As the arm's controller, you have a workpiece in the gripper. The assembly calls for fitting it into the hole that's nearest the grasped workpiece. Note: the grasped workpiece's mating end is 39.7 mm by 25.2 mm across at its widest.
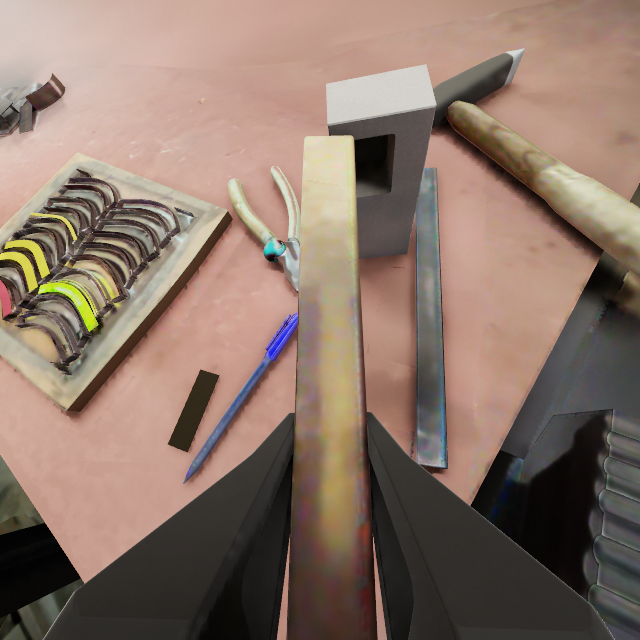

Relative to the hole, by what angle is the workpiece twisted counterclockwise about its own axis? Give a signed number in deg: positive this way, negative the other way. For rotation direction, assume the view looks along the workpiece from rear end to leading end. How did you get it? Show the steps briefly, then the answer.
Across its leading end, its midline runs from (306, 167) to (351, 167)
Matched to the hole, that would run from (307, 170) to (351, 164)
So it's rolled about 8° clockwise
Answer: -8
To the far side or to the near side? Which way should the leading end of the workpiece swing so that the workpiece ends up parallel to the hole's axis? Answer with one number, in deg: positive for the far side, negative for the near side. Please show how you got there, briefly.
If it were straight, the workpiece would be seen about 41° from end-on
It's seen about 42° from end-on
Its rear end leans 42 - 41 = 1° to the far side, so its leading end points to the near side
Answer: +1
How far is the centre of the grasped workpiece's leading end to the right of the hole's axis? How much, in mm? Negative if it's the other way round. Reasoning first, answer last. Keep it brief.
Leading end at (328, 167), hole at (370, 169)
Gap along the axis ≈ 10.1 mm
Pushed straight in, it lands at (328, 154)
Its miss has a component of 40.7 px left
Scale that way ≈ 1.73 px/mm
Offset = 40.7 / 1.73 = 23.5 mm
Answer: -23.5
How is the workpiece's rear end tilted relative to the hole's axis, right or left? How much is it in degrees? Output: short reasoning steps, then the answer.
Leading end at (328, 167)
50 mm back along its center line: (329, 243)
If it were straight, that would be at (331, 242)
The difference has a component of 2.6 px left
At about 2.02 px/mm, that's 2.6 / 2.02 = 1.3 mm
Its rear end leans asin(1.3 / 50) = 1° that way, so its leading end points right
Answer: Left, 1 degree
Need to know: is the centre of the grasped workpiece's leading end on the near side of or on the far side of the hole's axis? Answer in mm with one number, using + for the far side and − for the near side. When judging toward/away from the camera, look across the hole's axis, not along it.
-14.4
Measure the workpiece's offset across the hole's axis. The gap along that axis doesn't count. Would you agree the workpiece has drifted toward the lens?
Yes
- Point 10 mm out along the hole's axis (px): (371, 182)
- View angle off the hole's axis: 42 degrees
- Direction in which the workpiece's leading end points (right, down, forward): [0.01, -0.94, 0.35]
